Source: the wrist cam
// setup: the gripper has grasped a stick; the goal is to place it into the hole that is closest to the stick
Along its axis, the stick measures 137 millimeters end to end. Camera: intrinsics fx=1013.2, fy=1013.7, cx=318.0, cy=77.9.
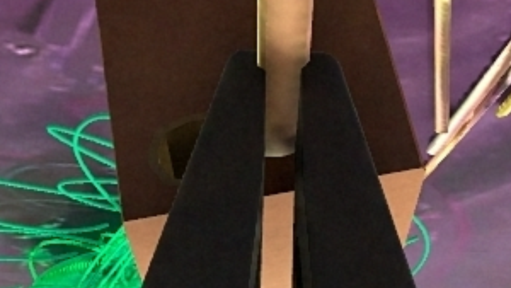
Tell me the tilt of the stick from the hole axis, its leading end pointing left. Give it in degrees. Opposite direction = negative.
1

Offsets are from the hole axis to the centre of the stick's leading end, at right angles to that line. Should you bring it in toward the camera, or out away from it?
Out away from it

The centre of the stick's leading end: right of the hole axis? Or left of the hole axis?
Right

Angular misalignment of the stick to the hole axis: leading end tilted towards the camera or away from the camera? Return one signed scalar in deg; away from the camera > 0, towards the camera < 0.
1

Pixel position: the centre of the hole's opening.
x=202, y=149

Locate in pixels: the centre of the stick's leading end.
x=280, y=144

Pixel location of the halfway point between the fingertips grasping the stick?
x=282, y=84

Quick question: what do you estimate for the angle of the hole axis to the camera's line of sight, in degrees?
27°

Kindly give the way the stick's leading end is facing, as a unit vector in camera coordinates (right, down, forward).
[-0.05, 0.50, 0.87]

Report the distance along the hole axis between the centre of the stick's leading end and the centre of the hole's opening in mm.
3.7 mm

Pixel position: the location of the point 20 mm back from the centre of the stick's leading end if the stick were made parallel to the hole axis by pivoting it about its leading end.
x=281, y=43

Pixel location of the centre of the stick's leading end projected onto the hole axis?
x=200, y=133
